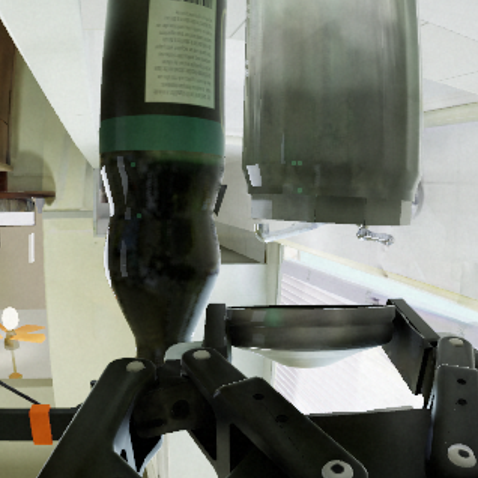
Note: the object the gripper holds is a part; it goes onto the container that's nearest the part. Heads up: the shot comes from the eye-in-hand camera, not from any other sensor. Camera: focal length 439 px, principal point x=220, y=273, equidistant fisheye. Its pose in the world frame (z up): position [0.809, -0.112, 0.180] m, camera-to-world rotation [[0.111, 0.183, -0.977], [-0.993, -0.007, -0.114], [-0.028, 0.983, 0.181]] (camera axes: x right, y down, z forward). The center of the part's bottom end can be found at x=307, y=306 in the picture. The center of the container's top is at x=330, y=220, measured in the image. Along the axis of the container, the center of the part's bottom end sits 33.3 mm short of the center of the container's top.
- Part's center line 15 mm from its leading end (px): x=307, y=345
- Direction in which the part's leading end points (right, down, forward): [-0.01, -1.00, 0.05]
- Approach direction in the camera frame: [0.03, -0.98, -0.18]
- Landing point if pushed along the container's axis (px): x=312, y=220
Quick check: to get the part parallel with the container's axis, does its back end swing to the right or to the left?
Left
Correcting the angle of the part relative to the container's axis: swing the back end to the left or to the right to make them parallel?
Left
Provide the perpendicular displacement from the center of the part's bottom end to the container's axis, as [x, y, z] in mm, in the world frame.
[-1.1, -7.5, 0.0]
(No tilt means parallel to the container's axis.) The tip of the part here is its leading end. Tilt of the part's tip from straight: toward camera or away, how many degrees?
Away, 13°
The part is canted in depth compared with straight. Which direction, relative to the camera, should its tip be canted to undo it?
Toward the camera
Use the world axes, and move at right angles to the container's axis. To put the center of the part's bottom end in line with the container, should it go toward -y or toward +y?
-y
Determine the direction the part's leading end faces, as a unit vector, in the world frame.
[-0.23, 0.01, -0.97]
